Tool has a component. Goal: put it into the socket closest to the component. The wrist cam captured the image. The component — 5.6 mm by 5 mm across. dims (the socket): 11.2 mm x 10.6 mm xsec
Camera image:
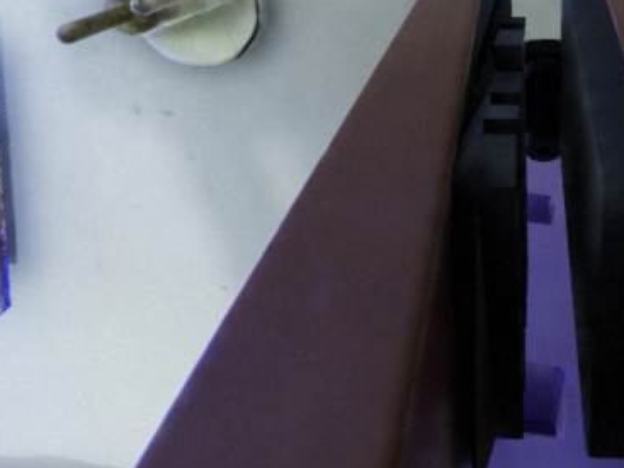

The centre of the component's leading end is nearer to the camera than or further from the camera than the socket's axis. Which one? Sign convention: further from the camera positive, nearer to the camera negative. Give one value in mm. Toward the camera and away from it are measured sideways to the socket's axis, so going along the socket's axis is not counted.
+5.2

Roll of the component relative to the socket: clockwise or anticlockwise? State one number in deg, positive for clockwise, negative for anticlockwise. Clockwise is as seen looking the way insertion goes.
-3.7

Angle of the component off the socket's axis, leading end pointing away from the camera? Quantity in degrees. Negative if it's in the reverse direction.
+24.9

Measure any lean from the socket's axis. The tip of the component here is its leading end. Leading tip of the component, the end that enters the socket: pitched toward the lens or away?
Away

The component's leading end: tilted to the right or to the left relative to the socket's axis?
right

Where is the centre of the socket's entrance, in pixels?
[526, 395]

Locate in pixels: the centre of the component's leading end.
[542, 147]

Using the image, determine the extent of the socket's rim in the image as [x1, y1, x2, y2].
[486, 357, 567, 437]

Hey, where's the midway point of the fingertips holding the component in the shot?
[539, 51]

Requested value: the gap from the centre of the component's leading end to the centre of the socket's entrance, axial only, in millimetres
34.8 mm

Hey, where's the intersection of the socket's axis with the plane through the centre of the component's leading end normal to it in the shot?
[562, 171]

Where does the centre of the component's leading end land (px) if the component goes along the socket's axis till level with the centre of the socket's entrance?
[511, 359]

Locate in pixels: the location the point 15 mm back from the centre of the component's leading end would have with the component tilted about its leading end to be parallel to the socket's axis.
[558, 39]

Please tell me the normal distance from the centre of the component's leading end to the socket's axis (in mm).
5.9 mm
